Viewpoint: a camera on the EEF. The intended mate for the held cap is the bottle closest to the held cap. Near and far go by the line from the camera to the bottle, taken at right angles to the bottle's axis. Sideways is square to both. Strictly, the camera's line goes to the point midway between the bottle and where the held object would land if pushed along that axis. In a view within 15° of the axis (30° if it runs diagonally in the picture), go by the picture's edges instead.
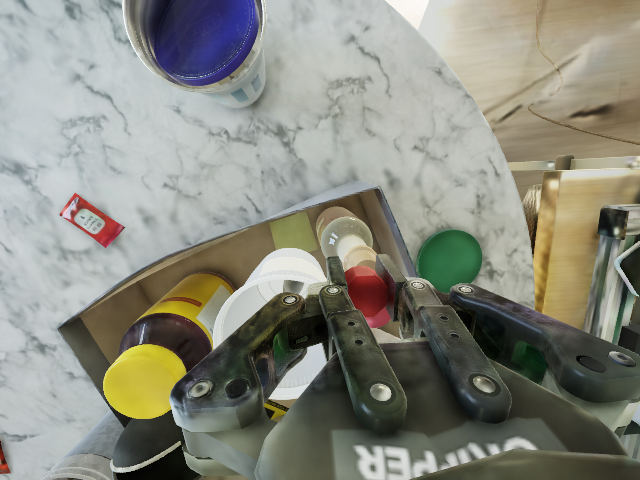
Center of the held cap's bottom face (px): [359, 285]
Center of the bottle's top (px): [367, 272]
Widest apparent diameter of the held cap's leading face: 42 px
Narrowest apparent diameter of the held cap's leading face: 39 px
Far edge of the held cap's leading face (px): [370, 302]
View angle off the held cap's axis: 25°
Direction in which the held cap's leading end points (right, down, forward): [-0.06, -0.23, 0.97]
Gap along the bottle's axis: 28.6 mm
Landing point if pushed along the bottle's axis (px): [350, 269]
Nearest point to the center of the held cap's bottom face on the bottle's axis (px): [378, 289]

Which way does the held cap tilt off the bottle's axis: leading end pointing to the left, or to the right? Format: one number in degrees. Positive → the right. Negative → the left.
1

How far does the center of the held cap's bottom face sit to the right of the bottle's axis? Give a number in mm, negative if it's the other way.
-8.0

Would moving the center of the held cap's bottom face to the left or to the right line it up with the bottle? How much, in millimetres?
8.0 mm right

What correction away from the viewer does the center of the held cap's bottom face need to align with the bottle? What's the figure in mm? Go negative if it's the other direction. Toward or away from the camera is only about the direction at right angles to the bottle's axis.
7.5

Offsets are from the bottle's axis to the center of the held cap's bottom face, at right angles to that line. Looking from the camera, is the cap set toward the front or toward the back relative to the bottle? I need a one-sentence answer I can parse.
It is set toward the front.

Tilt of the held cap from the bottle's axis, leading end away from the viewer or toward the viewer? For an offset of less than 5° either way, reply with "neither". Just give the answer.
neither
